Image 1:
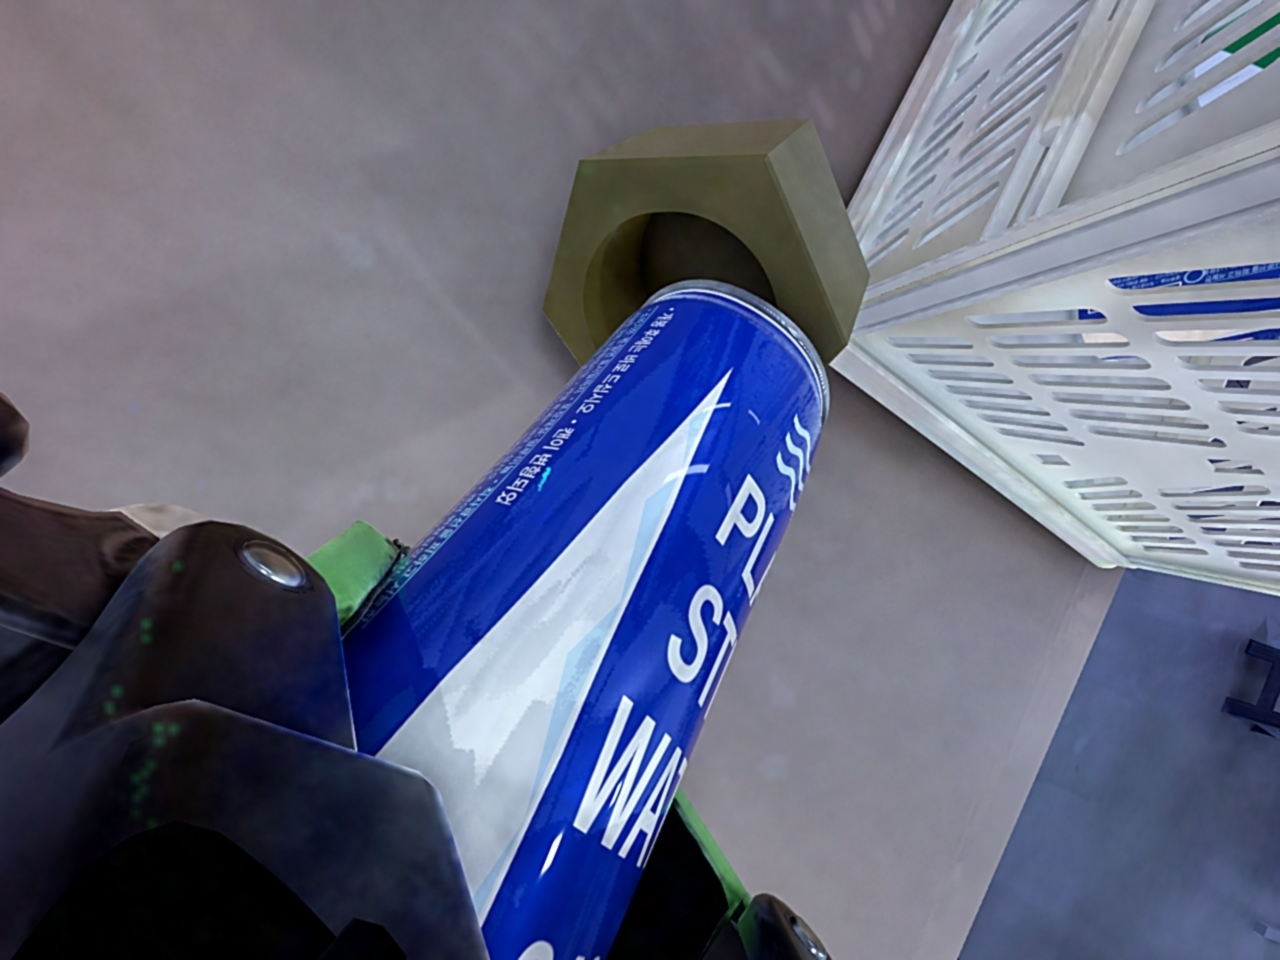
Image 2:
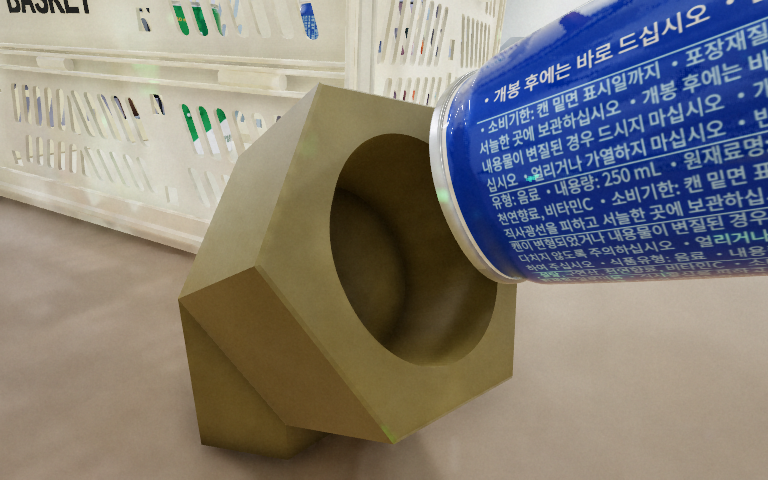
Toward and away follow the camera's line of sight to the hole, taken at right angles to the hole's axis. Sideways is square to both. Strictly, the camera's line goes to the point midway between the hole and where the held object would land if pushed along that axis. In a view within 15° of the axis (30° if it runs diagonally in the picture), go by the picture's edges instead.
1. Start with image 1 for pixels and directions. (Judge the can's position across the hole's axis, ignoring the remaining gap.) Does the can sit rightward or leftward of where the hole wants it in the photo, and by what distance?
Rightward, 17.8 mm

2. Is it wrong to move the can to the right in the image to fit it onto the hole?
Yes

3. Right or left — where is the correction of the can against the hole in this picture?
Left

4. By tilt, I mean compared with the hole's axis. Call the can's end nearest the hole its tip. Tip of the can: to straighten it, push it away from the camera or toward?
Away
